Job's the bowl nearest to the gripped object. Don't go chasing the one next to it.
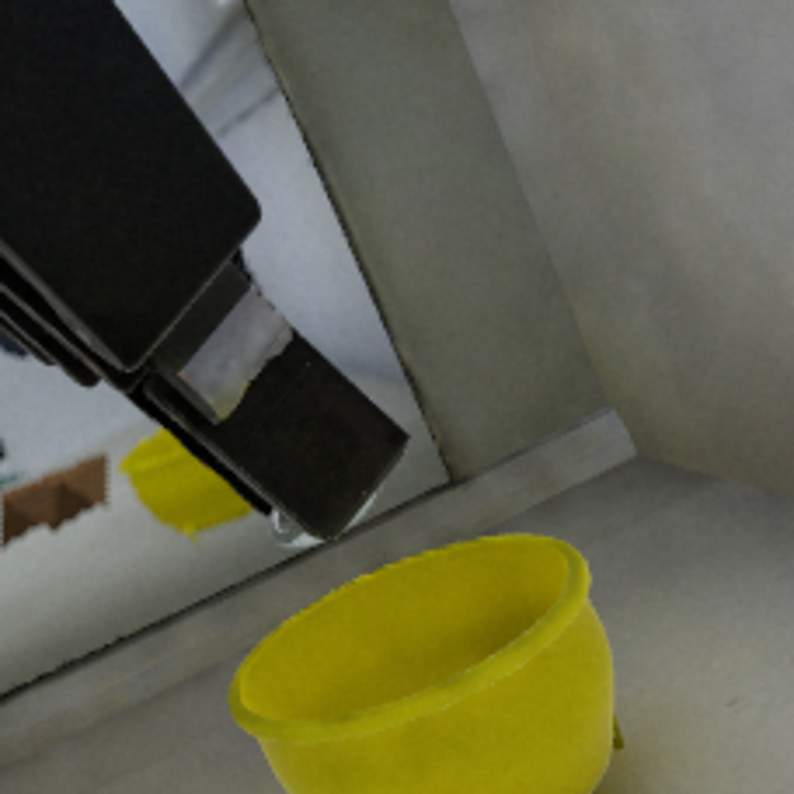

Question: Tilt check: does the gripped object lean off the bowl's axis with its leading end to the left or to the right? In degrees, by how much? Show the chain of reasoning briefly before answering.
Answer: Leading end at [335, 521]
10 mm back along its center line: [303, 471]
If it were straight, that would be at [310, 467]
The difference has a component of 8.5 px to the left
At about 6.23 px/mm, that's 8.5 / 6.23 = 1.4 mm
Its upper end leans asin(1.4 / 10) = 8° that way, so its leading end points to the right
=> right, 8°
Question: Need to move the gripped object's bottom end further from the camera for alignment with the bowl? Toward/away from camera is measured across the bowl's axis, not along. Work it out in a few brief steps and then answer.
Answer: Leading end at [335, 521], bowl at [398, 622]
Gap along the axis ≈ 16.3 mm
Pushed straight in, it lands at [374, 608]
Its miss has a component of 22.6 px further from the camera
Scale that way ≈ 2.18 px/mm
Offset = 22.6 / 2.18 = 10.4 mm
=> no
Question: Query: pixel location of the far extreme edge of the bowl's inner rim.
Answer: [374, 573]
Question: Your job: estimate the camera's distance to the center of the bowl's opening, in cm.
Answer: 20.6 cm
